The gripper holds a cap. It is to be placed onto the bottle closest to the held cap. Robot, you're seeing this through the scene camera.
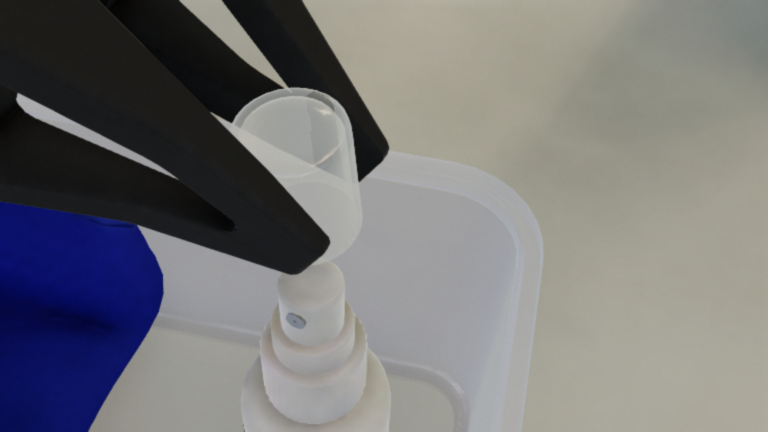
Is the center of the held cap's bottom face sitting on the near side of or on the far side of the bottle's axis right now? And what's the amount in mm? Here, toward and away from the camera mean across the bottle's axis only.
far side, 5.3 mm
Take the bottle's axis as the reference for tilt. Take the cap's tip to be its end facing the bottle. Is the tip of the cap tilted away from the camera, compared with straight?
Yes
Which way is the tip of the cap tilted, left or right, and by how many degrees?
Right, 5.2 degrees
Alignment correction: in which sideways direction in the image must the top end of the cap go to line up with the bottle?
Right
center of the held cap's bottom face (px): (307, 221)
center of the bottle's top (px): (310, 281)
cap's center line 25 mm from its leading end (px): (290, 135)
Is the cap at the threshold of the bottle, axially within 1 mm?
no
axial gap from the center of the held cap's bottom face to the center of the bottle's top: 12.4 mm
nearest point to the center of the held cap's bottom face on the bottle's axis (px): (309, 242)
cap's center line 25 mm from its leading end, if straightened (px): (303, 129)
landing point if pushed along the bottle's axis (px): (309, 260)
